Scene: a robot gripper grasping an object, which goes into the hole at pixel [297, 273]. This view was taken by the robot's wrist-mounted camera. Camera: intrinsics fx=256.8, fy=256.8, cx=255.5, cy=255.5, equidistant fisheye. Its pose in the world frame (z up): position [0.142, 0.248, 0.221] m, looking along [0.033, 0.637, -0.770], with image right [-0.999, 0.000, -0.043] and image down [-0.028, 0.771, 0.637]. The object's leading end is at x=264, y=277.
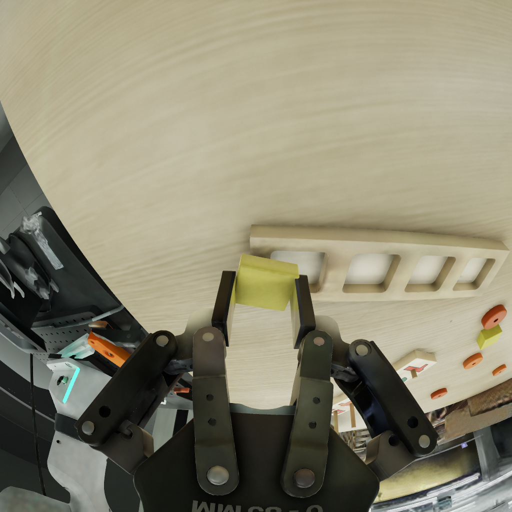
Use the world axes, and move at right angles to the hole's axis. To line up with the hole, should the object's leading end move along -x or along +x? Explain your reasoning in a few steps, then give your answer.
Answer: Move right ≈ 20.0 mm, along [-0.99, -0.10, 0.00]
Move farther from the camera ≈ 9.6 mm, along [-0.10, 0.99, 0.00]
x: 20.0 × -0.99 + 9.6 × -0.1 = -20.8 mm
Answer: -x

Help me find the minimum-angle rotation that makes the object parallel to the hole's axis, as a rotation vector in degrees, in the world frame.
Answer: [-1, 0, 0]

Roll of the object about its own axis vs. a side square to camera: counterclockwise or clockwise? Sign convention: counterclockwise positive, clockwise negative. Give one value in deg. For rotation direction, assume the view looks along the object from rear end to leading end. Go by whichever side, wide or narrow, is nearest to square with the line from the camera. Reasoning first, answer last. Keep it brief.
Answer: Across its leading end, its midline runs from x=237, y=272 to x=290, y=282
Square to the camera, that would run from x=237, y=276 to x=291, y=278
So it's rolled about 12° clockwise
Answer: -12

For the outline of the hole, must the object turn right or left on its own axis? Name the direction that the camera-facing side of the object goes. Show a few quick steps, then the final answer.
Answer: Across its leading end, its midline runs from x=237, y=272 to x=290, y=282
Matched to the hole, that would run from x=237, y=276 to x=291, y=278
So it's rolled about 12° right
Answer: Left

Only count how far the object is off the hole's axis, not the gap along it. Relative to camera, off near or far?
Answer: Near

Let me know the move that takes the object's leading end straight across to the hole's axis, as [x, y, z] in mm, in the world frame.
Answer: [-20.9, 7.5, 0.0]

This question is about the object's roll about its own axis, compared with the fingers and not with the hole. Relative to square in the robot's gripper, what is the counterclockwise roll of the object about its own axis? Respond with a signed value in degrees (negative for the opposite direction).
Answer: -10

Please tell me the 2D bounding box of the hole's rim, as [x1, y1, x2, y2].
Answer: [268, 250, 330, 293]

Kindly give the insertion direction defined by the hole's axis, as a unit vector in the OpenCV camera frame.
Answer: [0.04, -0.64, 0.77]

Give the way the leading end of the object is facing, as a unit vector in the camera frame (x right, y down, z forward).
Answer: [0.05, -0.62, 0.78]

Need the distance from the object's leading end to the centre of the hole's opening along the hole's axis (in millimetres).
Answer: 11.7

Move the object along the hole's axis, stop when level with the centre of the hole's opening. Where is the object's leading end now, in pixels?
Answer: x=264, y=264

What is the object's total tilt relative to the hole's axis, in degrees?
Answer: 1
